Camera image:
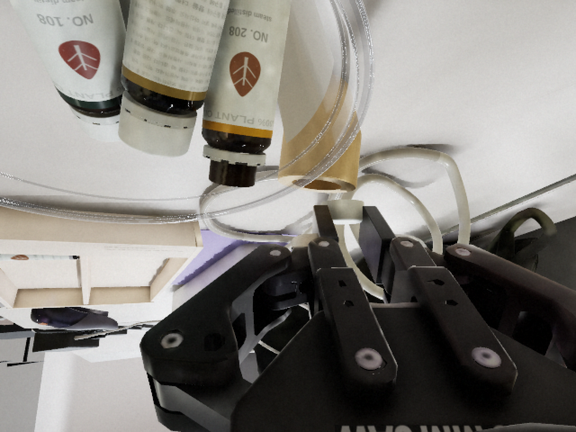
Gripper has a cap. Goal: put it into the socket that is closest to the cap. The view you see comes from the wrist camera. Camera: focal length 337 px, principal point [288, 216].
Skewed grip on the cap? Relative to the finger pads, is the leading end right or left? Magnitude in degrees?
right, 1 degree
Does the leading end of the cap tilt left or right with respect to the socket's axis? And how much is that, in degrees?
left, 7 degrees
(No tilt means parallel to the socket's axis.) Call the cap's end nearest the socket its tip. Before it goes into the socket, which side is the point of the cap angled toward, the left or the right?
It's angled toward the left.
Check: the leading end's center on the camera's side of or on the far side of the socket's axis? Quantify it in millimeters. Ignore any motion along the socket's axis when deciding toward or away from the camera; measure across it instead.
Hard to tell from this view: probably between 8.0 mm to the camera's side and 3.0 mm to the far side. A closer look or another angle would help.
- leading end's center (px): [342, 202]
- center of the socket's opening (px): [316, 185]
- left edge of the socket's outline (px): [291, 182]
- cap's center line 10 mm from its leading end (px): [342, 222]
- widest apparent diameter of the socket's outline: 50 px
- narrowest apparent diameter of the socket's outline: 10 px
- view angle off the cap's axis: 81 degrees
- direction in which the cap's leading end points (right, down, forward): [0.00, -0.99, 0.12]
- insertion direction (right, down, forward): [0.12, -0.99, 0.10]
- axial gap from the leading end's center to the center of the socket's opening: 8.1 mm
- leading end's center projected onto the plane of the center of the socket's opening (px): [344, 187]
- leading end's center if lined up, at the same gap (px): [314, 200]
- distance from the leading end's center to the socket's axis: 14.3 mm
